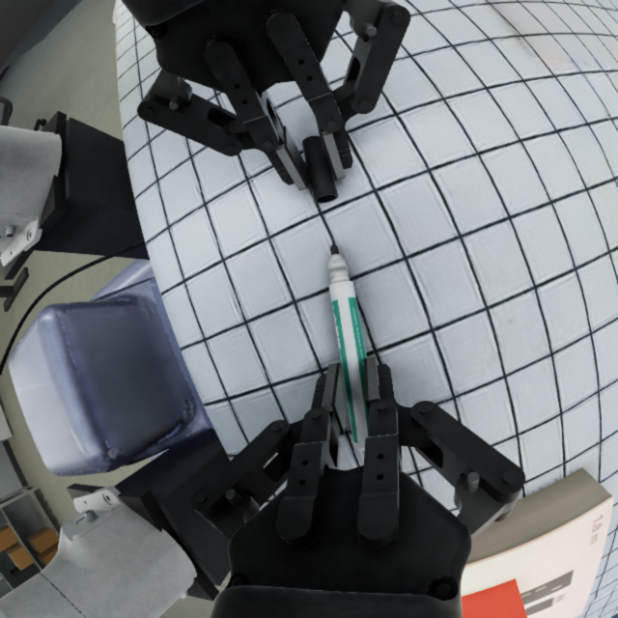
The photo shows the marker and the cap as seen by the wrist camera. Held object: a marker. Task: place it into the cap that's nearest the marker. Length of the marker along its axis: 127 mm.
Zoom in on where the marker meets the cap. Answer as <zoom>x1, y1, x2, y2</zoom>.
<zoom>260, 150, 390, 280</zoom>
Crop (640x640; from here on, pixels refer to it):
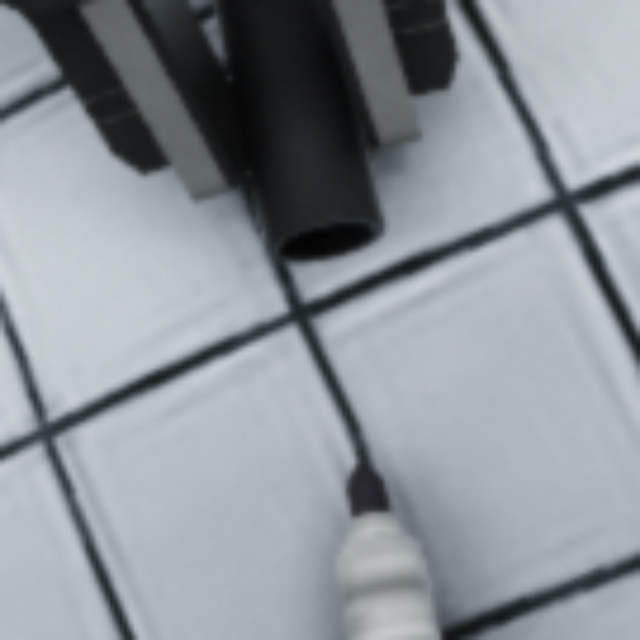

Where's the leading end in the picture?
(360, 461)

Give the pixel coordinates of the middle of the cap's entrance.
(326, 241)

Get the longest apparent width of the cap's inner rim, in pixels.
96

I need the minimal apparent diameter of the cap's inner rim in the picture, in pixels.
31

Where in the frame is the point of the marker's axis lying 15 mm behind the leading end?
(382, 573)

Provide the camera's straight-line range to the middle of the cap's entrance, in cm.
19.2 cm

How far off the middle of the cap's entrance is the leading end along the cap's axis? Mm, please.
28 mm

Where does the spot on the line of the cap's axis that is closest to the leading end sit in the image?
(375, 451)

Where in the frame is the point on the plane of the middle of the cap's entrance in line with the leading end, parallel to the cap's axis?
(313, 256)

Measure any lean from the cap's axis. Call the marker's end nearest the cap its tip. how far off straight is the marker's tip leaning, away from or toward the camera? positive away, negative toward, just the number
+8°

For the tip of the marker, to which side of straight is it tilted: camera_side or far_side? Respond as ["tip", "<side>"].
["tip", "far_side"]

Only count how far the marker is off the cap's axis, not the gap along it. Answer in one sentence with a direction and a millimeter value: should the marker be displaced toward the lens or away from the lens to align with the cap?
It should be displaced 5 mm toward the lens.

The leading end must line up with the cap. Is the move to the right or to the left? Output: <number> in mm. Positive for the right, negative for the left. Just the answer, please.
+2

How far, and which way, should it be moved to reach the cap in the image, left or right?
2 mm right
